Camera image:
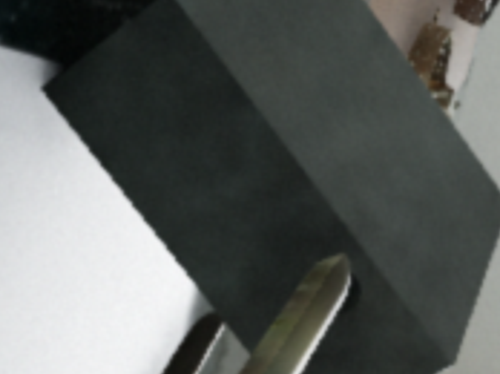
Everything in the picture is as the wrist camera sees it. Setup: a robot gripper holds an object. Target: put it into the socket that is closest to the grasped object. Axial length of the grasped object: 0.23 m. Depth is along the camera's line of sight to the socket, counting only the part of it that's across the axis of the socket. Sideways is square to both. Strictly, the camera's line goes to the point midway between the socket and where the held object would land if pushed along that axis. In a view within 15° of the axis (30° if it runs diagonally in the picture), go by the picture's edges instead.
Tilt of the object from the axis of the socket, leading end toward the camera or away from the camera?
Away
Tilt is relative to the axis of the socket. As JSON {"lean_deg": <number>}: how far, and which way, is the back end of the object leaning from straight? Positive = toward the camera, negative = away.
{"lean_deg": 3}
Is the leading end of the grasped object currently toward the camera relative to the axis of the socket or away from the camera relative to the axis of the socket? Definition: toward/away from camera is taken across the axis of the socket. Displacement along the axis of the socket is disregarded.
Toward
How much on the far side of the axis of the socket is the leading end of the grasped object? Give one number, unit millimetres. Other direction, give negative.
-7
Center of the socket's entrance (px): [335, 290]
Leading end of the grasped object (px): [343, 257]
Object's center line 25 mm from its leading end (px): [290, 343]
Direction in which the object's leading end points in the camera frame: [0.21, -0.37, 0.90]
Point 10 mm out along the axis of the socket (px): [315, 325]
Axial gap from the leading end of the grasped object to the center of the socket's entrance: 5 mm
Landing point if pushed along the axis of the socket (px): [352, 241]
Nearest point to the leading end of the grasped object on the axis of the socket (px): [326, 306]
